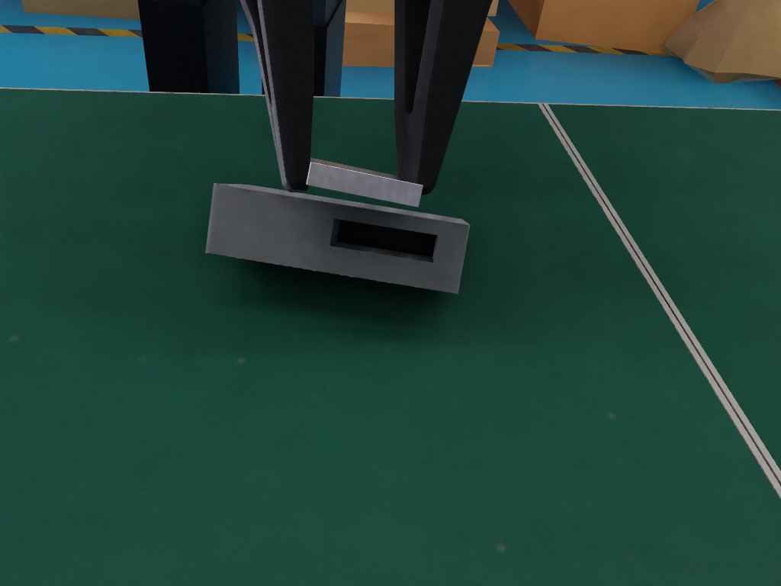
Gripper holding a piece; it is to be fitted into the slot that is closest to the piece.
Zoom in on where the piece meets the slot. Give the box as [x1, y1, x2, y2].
[200, 40, 530, 370]
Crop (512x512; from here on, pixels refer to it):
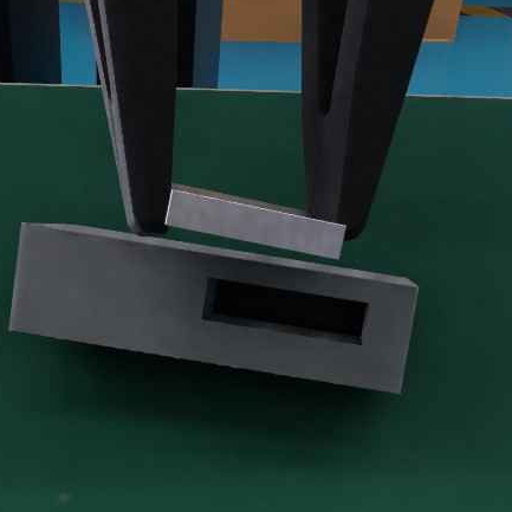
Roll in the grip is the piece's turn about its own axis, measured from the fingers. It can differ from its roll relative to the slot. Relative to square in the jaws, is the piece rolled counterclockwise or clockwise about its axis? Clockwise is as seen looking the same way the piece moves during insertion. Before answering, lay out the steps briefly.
Across its leading end, its midline runs from (227, 226) to (233, 195)
Square in the fingers, that would run from (229, 226) to (231, 195)
So it's rolled about 9° clockwise
Final answer: Clockwise
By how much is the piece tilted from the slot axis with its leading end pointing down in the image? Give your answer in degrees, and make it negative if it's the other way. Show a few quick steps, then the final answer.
Leading end at (230, 211)
10 mm back along its center line: (243, 217)
If it were straight, that would be at (221, 209)
The difference has a component of 8.4 px down in the image
At about 8.64 px/mm, that's 8.4 / 8.64 = 1.0 mm
Its tail end leans asin(1.0 / 10) = 6° that way, so its leading end points up in the image
Final answer: -6
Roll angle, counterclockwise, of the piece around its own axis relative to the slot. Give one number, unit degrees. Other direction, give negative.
-3
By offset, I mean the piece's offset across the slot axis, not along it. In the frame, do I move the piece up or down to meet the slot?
down
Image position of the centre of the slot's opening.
(285, 311)
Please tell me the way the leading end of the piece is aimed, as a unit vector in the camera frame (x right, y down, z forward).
[-0.21, -0.24, 0.95]
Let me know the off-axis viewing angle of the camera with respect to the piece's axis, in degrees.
10°
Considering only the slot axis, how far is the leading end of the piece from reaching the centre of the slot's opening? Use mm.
Hard to tell from nearly end-on: roughly 0 to 11 mm. A side view would help.
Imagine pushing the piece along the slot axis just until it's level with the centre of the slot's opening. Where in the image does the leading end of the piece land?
(234, 211)
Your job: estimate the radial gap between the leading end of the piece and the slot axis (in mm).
14.6 mm
